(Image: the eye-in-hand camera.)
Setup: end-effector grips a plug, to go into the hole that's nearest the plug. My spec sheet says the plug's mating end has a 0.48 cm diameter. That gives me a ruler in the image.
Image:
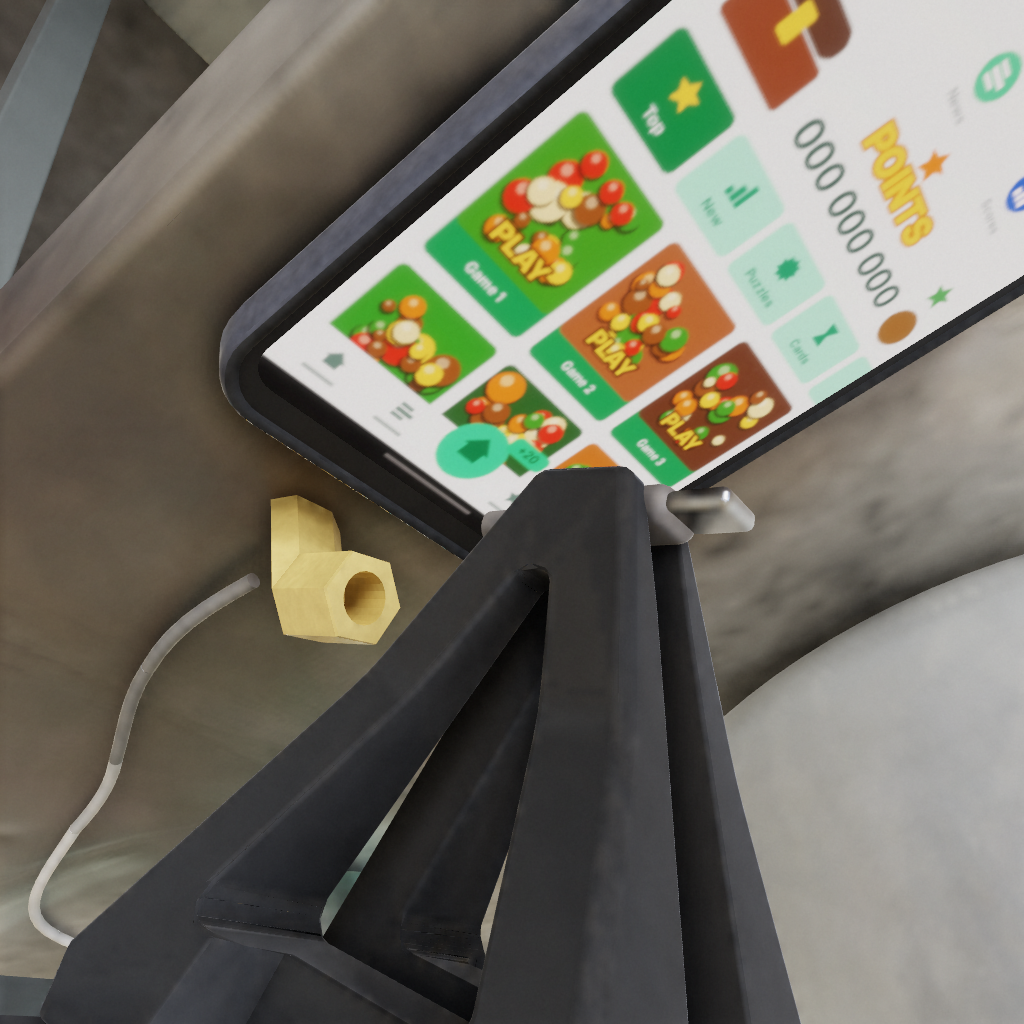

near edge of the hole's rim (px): (343, 599)
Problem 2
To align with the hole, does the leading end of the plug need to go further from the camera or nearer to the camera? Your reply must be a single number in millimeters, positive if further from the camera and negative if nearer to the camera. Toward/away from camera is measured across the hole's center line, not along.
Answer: -1.4
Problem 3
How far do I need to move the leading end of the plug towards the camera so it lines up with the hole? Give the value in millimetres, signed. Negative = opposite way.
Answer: 1.4
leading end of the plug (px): (492, 528)
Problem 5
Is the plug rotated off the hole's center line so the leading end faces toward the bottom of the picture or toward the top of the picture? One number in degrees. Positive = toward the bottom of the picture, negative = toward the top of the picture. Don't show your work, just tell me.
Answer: 0
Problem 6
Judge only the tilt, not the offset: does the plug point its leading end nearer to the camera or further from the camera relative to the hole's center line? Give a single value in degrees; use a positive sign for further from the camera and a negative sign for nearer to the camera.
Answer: 0
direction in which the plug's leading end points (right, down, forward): [-0.77, 0.07, 0.63]
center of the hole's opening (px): (365, 598)
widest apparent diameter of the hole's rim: 54 px
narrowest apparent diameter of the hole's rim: 42 px
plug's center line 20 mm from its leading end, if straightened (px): (613, 519)
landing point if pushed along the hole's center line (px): (370, 537)
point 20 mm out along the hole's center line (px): (457, 597)
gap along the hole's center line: 25.9 mm
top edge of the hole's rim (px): (364, 570)
